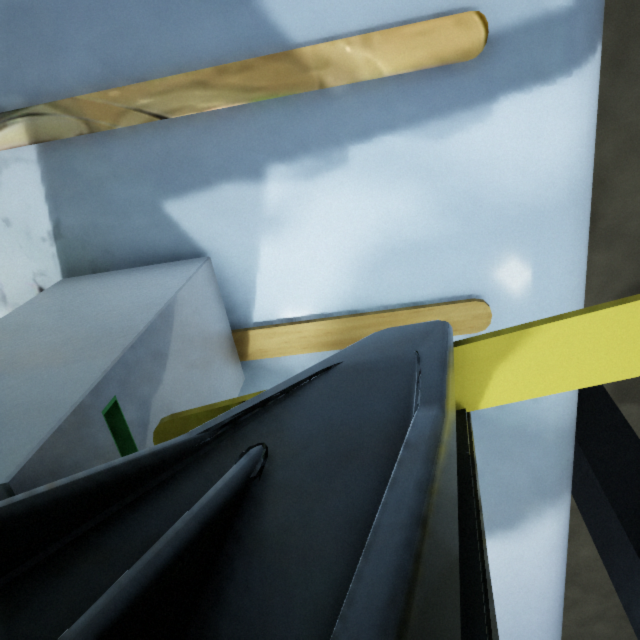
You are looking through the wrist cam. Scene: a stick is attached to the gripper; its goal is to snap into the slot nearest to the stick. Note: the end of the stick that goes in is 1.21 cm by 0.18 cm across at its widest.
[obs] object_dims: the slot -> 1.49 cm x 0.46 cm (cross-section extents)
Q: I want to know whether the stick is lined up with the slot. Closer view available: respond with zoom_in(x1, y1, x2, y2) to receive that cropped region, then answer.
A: zoom_in(40, 340, 210, 510)
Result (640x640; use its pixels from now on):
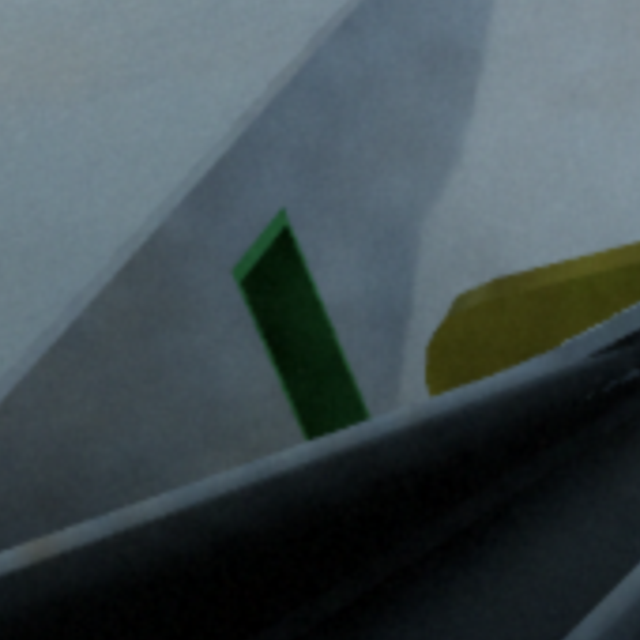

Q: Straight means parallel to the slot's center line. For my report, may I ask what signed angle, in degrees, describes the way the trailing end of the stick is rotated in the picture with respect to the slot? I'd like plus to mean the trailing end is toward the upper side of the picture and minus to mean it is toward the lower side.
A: +7°

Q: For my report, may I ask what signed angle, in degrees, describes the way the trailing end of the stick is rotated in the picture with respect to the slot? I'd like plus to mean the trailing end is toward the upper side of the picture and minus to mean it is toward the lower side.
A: +7°

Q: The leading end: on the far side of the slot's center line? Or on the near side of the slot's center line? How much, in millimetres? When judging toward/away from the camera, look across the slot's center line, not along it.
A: Far side, 5.1 mm

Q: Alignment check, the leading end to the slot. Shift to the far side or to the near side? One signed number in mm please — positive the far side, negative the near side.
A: -5.1

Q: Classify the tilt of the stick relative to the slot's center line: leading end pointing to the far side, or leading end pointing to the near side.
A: Far side

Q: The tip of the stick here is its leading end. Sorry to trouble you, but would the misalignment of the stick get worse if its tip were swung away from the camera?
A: Yes
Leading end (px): [446, 408]
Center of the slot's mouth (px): [319, 382]
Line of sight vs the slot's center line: 59°
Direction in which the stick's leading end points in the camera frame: [-0.95, 0.26, 0.20]
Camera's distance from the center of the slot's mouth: 9.8 cm
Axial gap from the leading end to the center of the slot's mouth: 3.7 mm
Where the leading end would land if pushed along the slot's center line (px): [376, 414]
